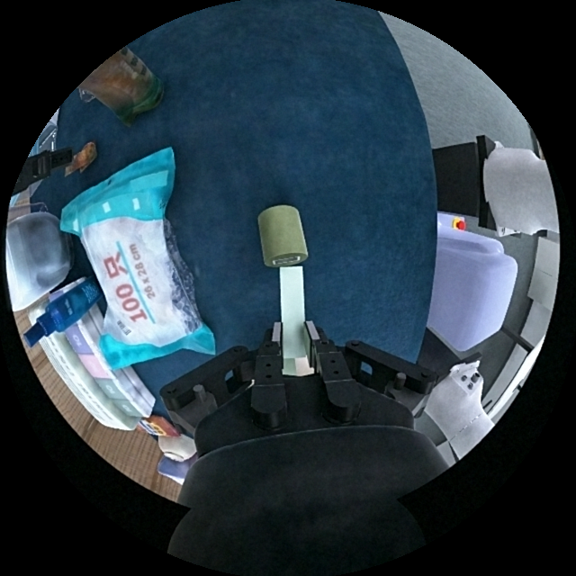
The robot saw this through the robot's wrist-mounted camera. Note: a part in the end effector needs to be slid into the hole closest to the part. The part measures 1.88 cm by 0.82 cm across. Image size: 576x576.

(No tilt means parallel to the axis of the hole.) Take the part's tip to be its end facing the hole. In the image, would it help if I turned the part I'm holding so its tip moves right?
No

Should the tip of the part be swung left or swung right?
It should be swung left.

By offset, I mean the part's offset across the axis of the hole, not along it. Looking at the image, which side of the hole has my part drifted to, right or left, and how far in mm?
Right, 2.7 mm
